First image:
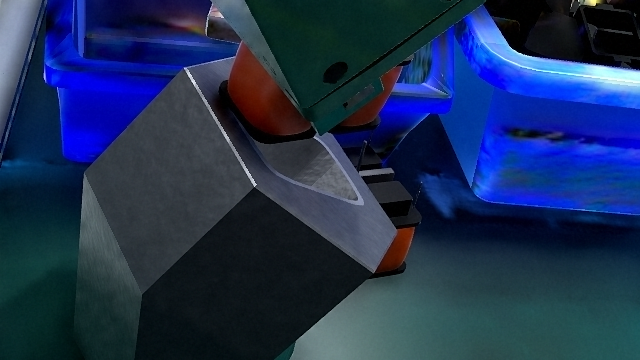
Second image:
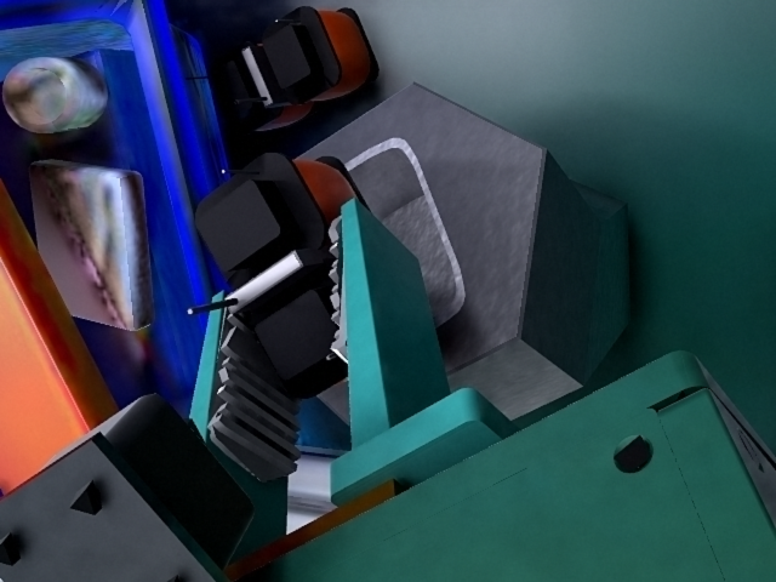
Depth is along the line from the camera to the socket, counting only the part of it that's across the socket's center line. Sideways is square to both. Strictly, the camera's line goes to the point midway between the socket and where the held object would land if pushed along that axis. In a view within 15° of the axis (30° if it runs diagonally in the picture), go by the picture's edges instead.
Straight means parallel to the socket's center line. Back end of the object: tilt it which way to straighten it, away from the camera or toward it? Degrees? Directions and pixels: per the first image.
Away from the camera, 20°

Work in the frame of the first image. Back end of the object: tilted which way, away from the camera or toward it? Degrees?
Toward the camera, 20°

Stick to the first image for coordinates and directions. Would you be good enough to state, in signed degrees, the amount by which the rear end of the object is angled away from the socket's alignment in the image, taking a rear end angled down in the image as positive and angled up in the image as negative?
-18°

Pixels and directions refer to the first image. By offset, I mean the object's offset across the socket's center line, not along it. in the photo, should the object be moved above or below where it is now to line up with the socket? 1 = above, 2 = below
2

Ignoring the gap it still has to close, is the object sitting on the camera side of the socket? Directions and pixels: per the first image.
Yes
